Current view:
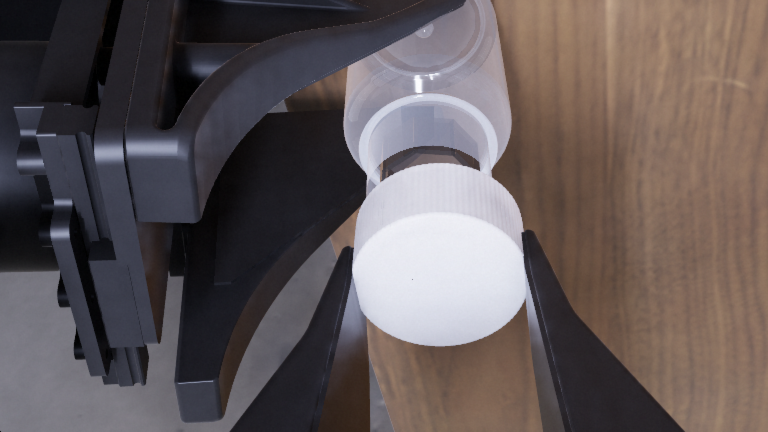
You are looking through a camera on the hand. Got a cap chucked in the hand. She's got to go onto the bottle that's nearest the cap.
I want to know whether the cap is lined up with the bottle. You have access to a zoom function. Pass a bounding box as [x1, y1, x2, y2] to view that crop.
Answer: [270, 20, 660, 410]
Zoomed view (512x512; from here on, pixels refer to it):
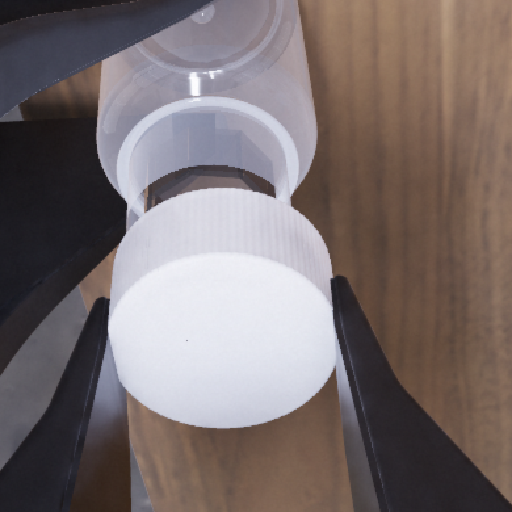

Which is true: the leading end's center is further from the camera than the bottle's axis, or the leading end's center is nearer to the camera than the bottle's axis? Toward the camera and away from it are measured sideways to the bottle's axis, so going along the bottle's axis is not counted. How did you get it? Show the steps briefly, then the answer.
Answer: Leading end at [221, 277], bottle at [209, 220]
Gap along the axis ≈ 25.9 mm
Pushed straight on, it lands at [216, 178]
Its miss has a component of 40.9 px nearer to the camera
Scale that way ≈ 3.97 px/mm
Offset = 40.9 / 3.97 = 10.3 mm
Answer: Nearer

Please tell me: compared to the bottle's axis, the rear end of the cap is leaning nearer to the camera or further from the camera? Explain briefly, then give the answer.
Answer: If it were straight, the cap would be seen about 45° from end-on
It's seen about 38° from end-on
Its rear end leans 45 - 38 = 7° nearer to the camera, so its leading end points further from the camera
Answer: Nearer
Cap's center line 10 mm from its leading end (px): [222, 315]
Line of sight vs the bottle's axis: 42 degrees
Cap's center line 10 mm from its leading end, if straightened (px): [223, 321]
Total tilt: 7 degrees
